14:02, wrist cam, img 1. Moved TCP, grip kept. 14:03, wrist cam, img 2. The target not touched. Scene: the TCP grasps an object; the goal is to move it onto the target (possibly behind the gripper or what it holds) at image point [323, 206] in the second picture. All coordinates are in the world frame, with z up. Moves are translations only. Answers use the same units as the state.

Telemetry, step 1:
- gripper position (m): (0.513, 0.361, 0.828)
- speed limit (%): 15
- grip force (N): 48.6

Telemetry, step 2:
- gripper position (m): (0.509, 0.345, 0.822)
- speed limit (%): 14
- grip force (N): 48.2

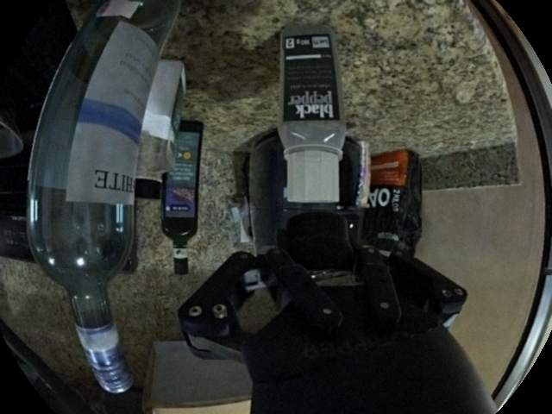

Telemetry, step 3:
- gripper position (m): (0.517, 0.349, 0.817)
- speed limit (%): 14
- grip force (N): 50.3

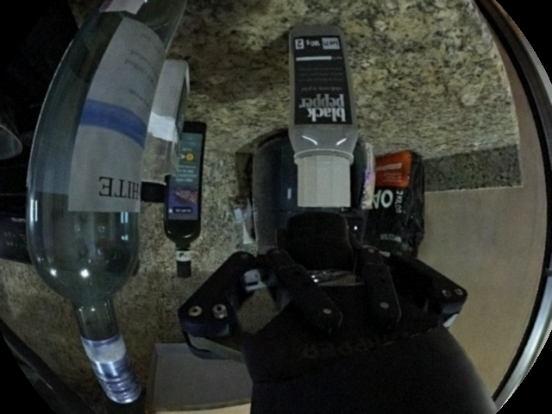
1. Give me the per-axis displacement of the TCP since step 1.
(0.004, -0.012, -0.011)

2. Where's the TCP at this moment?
(0.517, 0.349, 0.817)
